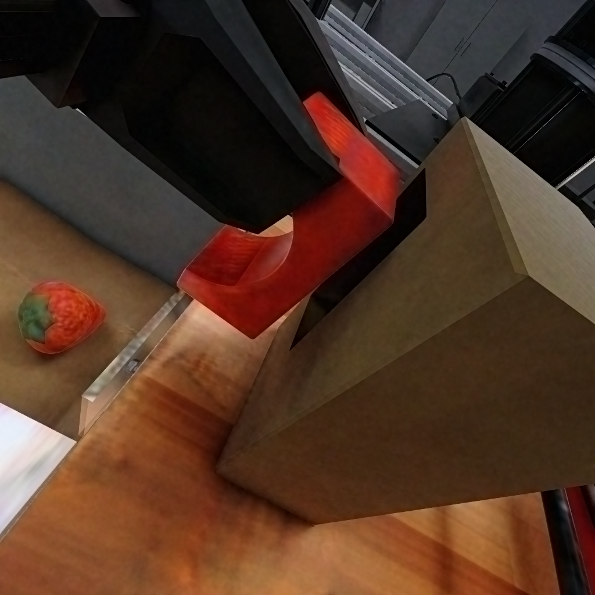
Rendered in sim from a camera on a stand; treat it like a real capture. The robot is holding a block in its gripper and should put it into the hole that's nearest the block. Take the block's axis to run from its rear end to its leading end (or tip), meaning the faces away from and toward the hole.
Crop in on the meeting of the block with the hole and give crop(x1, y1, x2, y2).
crop(170, 60, 540, 430)
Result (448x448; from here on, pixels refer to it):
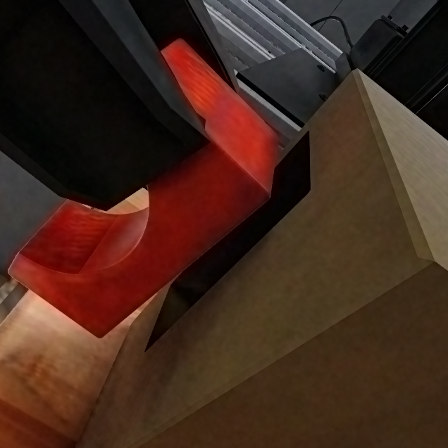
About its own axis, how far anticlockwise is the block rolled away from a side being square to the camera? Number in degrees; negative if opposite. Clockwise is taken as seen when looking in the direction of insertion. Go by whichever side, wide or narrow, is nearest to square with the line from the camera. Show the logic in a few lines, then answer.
Across its leading end, its midline runs from [117, 305] to [277, 163]
Square to the camera, that would run from [105, 341] to [263, 149]
So it's rolled about 35° clockwise
Answer: -35
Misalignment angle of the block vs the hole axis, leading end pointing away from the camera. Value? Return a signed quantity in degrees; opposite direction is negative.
4
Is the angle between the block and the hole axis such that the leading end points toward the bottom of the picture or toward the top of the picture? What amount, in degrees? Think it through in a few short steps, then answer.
Leading end at [181, 249]
10 mm back along its center line: [150, 223]
If it were straight, that would be at [147, 226]
The difference has a component of 4.5 px toward the top of the picture
At about 4.19 px/mm, that's 4.5 / 4.19 = 1.1 mm
Its rear end leans asin(1.1 / 10) = 6° that way, so its leading end points toward the bottom of the picture
Answer: Down, 6 degrees
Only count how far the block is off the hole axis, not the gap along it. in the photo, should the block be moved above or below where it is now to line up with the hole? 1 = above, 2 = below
1
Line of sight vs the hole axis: 76 degrees
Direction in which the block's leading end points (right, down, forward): [0.77, 0.60, 0.23]
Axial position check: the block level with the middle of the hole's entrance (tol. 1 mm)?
No
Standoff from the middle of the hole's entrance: 8.2 mm
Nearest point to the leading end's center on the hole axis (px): [190, 235]
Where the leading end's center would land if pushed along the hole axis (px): [208, 267]
